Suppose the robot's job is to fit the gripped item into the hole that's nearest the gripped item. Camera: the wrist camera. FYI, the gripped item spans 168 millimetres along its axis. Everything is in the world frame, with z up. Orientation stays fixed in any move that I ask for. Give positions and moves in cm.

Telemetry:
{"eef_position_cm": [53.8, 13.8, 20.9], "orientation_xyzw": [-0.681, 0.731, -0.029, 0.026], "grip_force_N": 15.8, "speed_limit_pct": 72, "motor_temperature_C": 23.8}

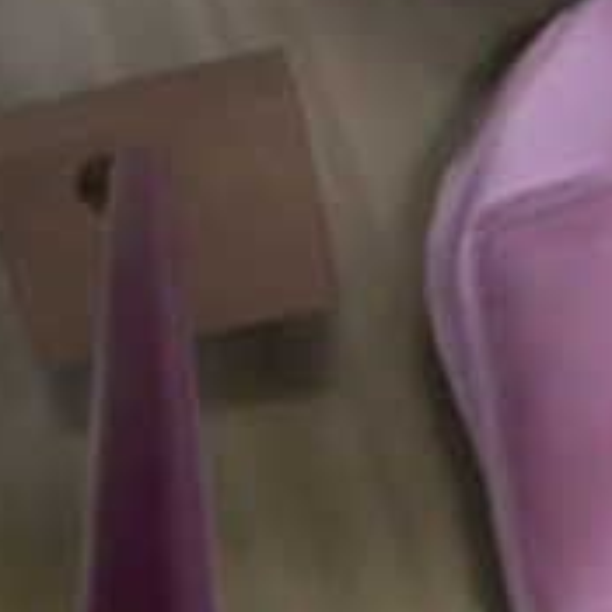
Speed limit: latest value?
72%
